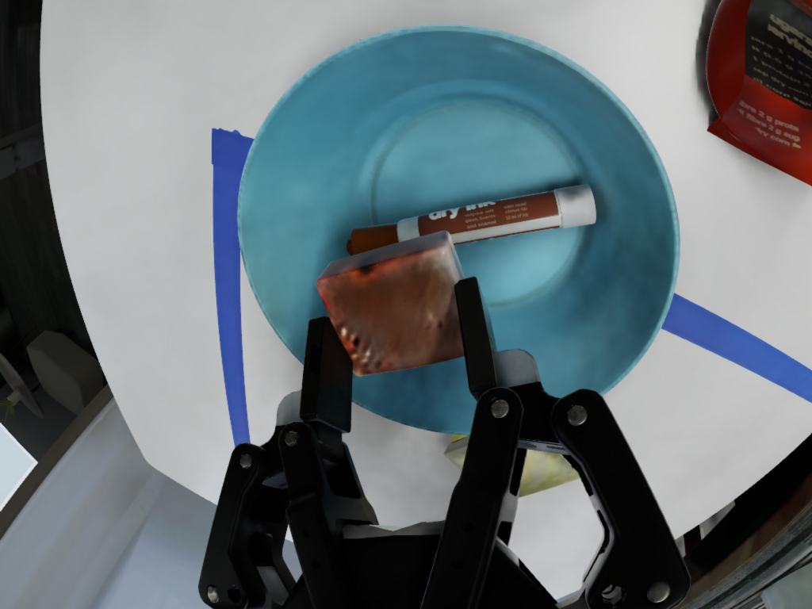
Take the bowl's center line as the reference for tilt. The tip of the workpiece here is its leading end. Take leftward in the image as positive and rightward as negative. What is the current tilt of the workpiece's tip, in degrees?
6°

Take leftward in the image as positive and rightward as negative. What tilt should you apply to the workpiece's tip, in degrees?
-6°

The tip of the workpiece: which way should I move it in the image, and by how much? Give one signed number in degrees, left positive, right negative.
-6°

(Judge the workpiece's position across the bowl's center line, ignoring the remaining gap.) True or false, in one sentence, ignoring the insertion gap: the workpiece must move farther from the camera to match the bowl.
False, it must not move farther from the camera.

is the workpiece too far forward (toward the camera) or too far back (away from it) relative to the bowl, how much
too far back, 10 mm

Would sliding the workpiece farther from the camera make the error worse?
Yes

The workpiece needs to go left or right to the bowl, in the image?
Right

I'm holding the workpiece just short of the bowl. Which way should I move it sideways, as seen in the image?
Right.

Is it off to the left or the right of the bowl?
left
